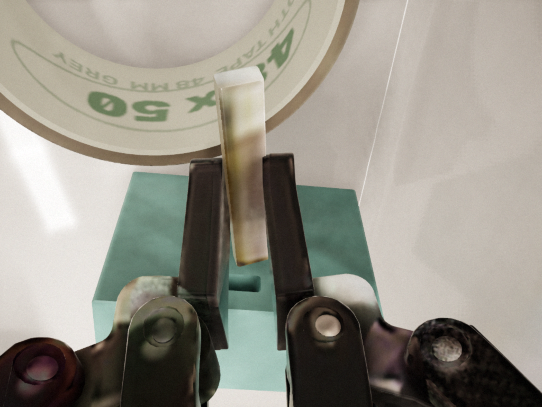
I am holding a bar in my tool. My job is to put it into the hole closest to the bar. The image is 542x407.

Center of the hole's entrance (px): [241, 282]
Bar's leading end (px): [251, 256]
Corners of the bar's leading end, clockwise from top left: [232, 253], [265, 245], [270, 259], [237, 268]
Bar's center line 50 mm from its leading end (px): [240, 113]
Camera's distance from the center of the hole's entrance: 15.9 cm
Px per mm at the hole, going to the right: 3.8
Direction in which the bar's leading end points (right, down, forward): [0.02, 0.64, 0.77]
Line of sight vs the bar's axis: 35 deg
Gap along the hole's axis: 7 mm
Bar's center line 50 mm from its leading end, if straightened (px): [272, 81]
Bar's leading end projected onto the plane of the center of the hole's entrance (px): [249, 275]

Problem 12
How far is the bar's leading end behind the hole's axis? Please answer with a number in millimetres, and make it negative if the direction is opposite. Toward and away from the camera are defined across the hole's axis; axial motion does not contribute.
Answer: 3

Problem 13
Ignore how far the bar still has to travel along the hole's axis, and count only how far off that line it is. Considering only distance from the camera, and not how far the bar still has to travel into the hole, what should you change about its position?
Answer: Move it closer to the camera

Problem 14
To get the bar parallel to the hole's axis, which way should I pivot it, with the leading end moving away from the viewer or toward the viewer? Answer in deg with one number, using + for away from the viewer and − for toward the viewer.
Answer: -14

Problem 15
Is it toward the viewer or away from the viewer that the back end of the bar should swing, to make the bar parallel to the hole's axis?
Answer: Away

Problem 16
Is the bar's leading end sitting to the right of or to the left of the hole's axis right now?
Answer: Right

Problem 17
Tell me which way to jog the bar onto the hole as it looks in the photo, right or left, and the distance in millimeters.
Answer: Left, 2 millimeters

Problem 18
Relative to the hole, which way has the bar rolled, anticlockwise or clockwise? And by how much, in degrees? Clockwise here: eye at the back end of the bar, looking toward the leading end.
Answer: Anticlockwise, 17 deg

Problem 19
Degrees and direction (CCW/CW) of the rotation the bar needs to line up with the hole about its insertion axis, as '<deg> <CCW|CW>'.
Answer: 17 CW

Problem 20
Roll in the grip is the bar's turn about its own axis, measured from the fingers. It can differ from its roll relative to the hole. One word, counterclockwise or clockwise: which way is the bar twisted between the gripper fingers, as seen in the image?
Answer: counterclockwise

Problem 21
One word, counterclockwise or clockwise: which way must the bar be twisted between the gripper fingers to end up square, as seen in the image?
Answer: clockwise
